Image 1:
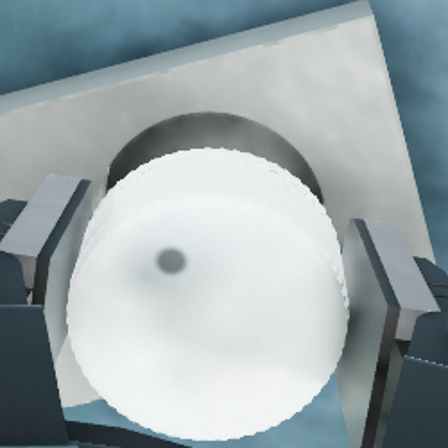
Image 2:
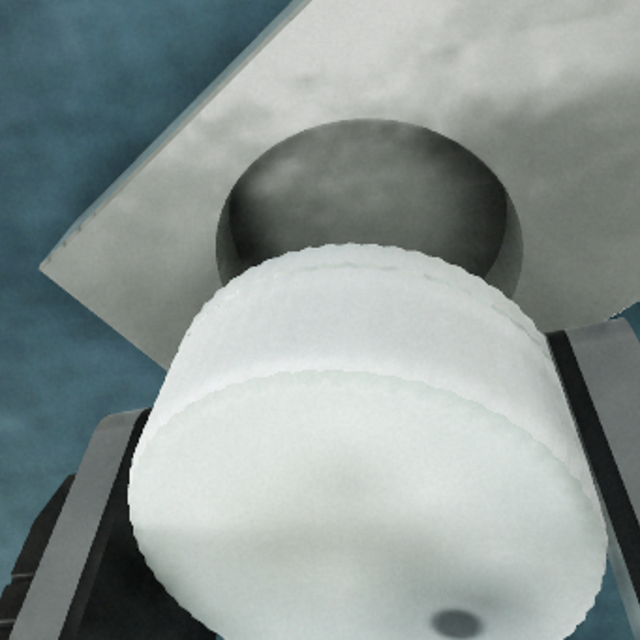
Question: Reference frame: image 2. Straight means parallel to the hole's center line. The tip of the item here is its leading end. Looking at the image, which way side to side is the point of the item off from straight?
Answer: Right
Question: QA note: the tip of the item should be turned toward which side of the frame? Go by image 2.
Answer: Left
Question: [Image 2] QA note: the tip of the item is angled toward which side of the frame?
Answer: Right
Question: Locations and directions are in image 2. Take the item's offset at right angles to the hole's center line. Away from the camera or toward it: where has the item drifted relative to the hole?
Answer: Away from it
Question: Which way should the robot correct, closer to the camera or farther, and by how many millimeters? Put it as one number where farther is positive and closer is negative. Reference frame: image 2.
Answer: -3.3 mm
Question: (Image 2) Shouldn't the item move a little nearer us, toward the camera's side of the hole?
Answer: Yes
